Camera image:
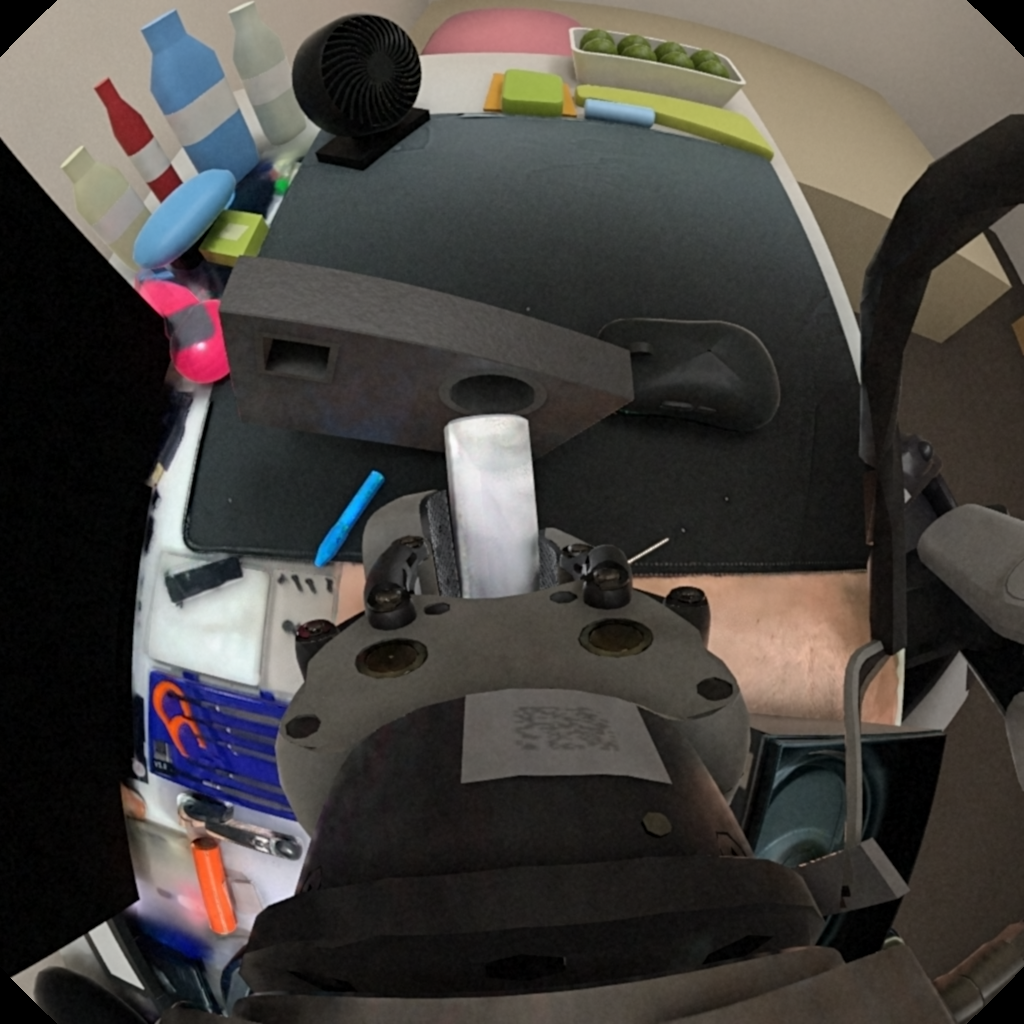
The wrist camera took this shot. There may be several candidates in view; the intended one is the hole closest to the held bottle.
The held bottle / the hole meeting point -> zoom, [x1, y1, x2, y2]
[320, 290, 670, 640]
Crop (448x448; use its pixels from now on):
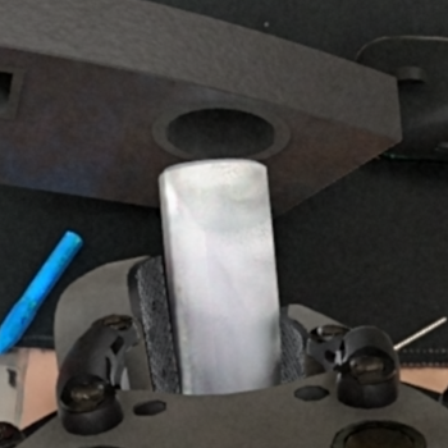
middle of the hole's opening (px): (220, 135)
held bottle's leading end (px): (211, 165)
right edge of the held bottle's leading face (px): (261, 161)
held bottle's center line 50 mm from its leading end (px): (226, 340)
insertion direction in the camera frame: [0.02, -0.97, 0.23]
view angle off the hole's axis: 63°
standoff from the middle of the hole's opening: 8.7 mm
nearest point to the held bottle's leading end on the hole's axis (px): (219, 162)
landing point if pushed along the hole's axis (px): (212, 138)

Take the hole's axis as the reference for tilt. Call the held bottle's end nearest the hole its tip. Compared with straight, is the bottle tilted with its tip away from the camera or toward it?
It's tilted with its tip toward the camera.

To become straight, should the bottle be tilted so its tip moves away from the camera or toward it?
It should be tilted so its tip moves away from the camera.

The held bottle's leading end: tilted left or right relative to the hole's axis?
left

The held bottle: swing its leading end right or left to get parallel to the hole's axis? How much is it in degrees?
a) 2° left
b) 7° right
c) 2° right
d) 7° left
b

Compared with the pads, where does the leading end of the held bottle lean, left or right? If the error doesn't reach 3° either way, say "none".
none
